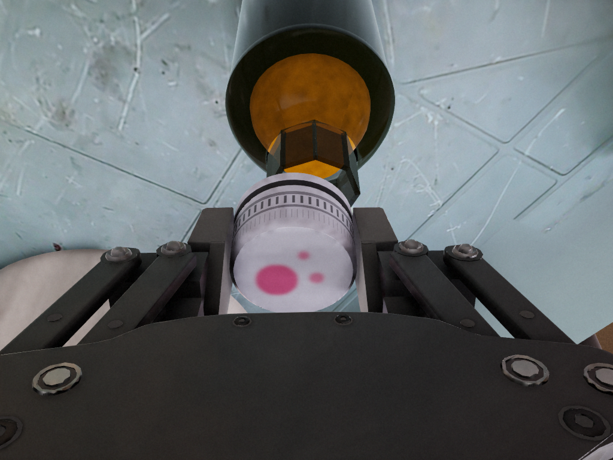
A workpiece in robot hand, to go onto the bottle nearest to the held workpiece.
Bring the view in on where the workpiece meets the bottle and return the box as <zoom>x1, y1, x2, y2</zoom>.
<zoom>150, 100, 380, 330</zoom>
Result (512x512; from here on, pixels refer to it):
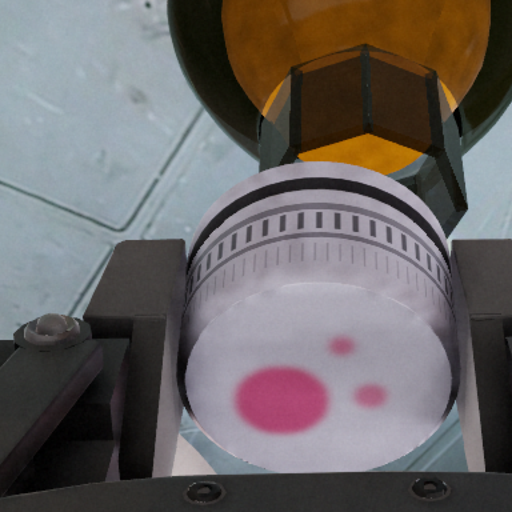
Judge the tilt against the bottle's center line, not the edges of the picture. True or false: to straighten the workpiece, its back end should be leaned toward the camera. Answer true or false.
false
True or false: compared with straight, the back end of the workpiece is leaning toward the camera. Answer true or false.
true
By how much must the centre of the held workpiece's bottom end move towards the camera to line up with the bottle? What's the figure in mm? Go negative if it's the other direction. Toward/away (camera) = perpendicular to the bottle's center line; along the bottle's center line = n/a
3
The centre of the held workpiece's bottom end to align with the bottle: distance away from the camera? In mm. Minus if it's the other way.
-3
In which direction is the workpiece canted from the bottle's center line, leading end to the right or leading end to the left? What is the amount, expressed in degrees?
0 degrees
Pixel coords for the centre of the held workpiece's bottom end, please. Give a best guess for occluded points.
(319, 271)
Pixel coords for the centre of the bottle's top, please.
(362, 205)
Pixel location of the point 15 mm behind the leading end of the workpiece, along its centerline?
(318, 362)
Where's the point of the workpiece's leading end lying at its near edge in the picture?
(315, 160)
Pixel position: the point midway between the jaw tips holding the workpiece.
(319, 302)
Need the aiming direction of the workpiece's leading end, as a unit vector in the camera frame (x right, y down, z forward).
[-0.01, -0.63, 0.77]
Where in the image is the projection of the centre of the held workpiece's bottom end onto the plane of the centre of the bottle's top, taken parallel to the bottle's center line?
(319, 228)
